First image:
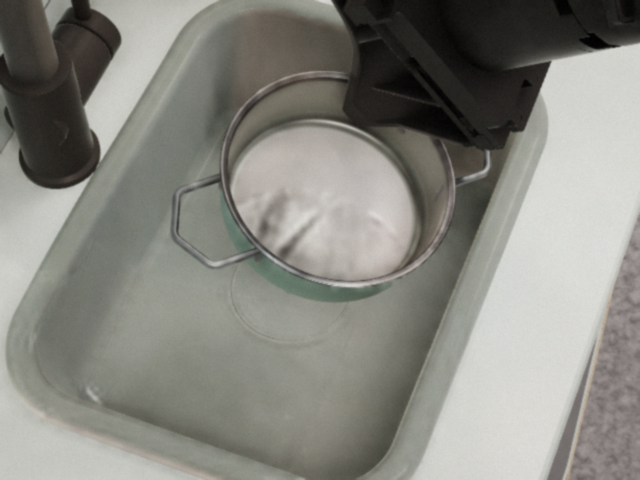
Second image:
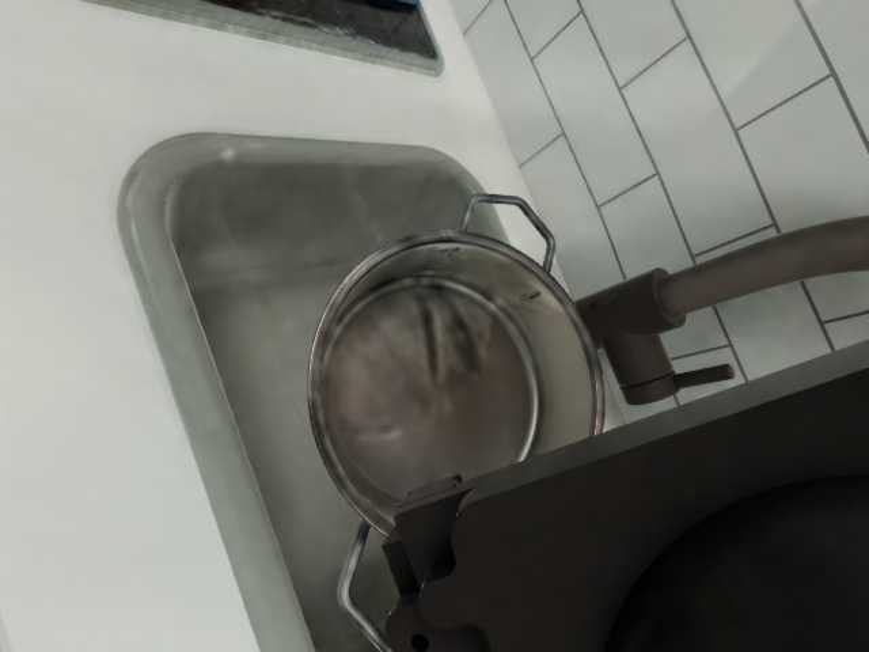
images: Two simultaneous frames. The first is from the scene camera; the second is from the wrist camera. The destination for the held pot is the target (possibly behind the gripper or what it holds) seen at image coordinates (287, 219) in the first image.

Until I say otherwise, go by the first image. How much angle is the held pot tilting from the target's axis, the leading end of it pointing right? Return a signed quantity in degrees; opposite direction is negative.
-14
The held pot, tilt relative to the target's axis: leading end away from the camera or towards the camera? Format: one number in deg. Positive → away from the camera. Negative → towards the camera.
8
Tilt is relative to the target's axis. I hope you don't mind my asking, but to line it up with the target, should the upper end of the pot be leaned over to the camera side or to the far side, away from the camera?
Far side
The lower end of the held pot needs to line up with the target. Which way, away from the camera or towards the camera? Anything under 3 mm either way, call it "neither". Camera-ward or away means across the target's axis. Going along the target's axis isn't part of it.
Away
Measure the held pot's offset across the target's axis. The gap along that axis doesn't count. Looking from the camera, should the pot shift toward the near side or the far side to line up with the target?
Far side
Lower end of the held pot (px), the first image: (323, 208)
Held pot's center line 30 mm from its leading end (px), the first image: (339, 176)
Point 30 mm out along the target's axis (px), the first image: (283, 180)
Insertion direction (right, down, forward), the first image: [0.03, 0.54, 0.84]
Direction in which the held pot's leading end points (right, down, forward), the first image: [-0.22, 0.43, 0.88]
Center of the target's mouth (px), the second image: (438, 393)
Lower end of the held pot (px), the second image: (436, 391)
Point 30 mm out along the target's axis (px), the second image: (486, 379)
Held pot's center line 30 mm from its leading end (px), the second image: (475, 381)
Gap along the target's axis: 22.8 mm
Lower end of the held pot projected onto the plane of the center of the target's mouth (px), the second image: (402, 402)
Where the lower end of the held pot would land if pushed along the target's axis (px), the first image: (325, 237)
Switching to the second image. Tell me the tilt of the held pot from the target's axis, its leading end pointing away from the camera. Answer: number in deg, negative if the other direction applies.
16
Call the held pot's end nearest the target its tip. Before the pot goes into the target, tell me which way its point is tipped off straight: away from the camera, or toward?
Away
